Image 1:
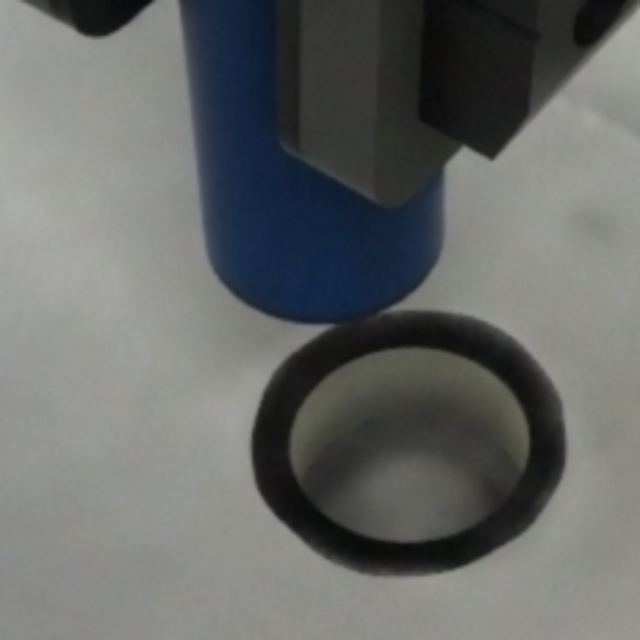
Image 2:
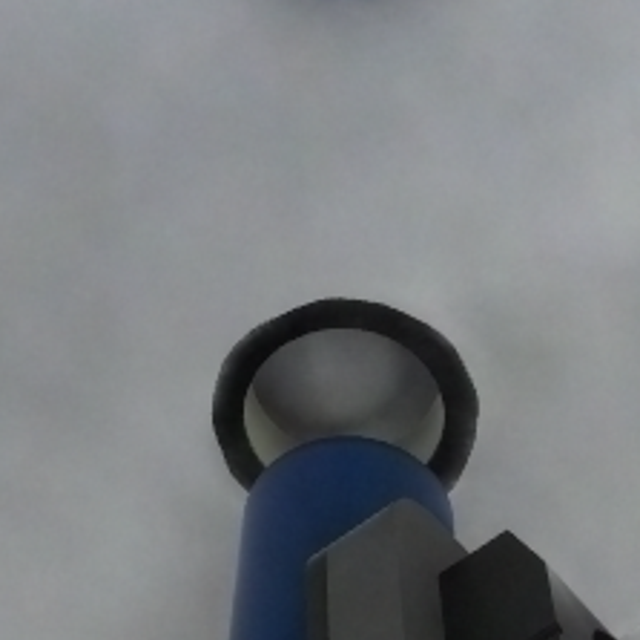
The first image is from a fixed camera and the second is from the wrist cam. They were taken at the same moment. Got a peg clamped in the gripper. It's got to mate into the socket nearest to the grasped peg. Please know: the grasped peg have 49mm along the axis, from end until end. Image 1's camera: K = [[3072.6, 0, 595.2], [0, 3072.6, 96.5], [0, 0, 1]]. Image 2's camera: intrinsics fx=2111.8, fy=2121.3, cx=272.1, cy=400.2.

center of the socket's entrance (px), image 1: (409, 439)
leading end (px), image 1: (325, 232)
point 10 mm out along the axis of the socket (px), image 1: (406, 357)
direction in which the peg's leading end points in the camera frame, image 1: [-0.03, 0.65, 0.76]
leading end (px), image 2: (348, 524)
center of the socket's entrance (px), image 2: (343, 418)
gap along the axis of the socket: 24.9 mm
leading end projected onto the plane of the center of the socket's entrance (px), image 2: (353, 367)
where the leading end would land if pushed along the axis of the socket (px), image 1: (339, 447)
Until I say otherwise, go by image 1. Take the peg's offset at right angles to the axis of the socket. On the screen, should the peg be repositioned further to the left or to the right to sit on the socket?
It should be repositioned further to the right.
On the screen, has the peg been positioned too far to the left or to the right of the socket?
It has been positioned too far to the left.
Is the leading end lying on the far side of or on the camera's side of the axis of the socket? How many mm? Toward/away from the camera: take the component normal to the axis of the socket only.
camera's side, 0.3 mm
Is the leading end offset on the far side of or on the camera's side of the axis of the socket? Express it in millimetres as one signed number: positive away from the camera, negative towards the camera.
-0.3
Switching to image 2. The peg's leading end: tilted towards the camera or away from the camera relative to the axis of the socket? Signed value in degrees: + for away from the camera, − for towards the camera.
0
